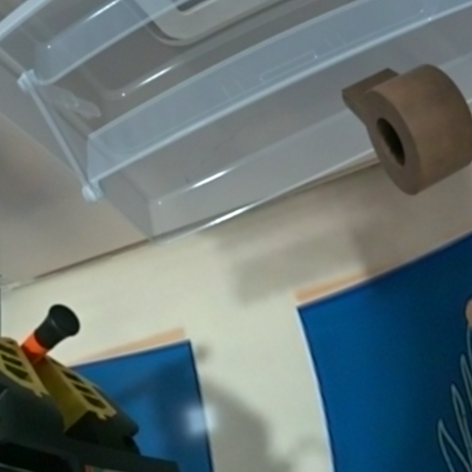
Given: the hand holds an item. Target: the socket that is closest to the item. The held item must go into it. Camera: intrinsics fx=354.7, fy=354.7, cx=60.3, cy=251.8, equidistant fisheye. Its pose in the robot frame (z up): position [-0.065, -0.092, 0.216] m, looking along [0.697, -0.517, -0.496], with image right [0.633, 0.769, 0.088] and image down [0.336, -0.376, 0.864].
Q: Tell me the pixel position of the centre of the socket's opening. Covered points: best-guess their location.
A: (390, 143)

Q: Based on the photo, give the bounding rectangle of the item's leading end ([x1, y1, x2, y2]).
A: [50, 302, 81, 334]

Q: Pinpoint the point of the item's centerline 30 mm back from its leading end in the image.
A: (29, 352)

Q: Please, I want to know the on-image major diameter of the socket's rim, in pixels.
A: 55 px

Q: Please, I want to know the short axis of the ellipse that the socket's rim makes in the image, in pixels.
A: 20 px

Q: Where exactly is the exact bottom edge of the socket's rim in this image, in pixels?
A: (402, 168)

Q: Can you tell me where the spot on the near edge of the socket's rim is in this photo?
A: (399, 137)

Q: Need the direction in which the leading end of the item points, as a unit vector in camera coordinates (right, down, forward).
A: [0.57, -0.65, -0.50]

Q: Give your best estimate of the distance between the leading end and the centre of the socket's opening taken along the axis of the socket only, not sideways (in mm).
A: 149 mm

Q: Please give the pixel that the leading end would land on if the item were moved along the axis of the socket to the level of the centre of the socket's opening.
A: (415, 168)

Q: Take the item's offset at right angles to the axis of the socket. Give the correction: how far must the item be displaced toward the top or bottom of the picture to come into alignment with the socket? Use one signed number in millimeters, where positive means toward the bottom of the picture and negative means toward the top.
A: -12 mm

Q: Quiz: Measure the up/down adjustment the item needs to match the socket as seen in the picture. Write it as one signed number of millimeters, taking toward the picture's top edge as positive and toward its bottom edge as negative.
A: +12 mm

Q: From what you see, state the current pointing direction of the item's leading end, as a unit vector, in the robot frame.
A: [-0.20, 0.94, -0.27]

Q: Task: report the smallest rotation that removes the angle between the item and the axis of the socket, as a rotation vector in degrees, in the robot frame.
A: [16, 0, -12]

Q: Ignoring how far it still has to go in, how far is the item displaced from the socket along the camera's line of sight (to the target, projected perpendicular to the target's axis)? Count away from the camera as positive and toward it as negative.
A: -12 mm

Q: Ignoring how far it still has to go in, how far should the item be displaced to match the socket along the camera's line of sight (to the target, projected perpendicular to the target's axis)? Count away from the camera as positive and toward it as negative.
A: +12 mm

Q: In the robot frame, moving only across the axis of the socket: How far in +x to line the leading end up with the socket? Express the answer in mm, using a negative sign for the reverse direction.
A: 5

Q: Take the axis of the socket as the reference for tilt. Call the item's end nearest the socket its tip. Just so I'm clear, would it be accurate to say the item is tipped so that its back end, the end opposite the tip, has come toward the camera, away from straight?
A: No

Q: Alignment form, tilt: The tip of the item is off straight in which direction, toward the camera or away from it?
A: The tip is off straight by 4° toward the camera.
